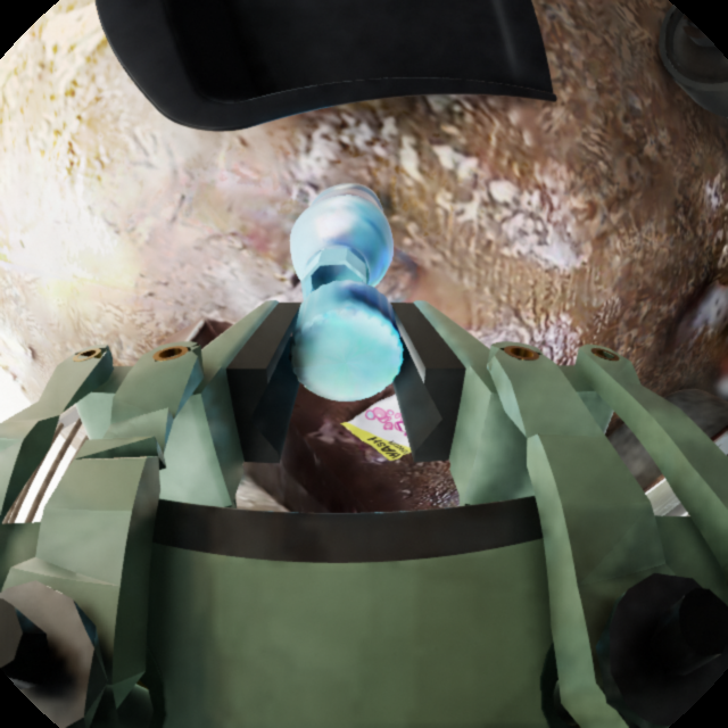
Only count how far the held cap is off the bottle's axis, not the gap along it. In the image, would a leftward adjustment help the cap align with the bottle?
Yes
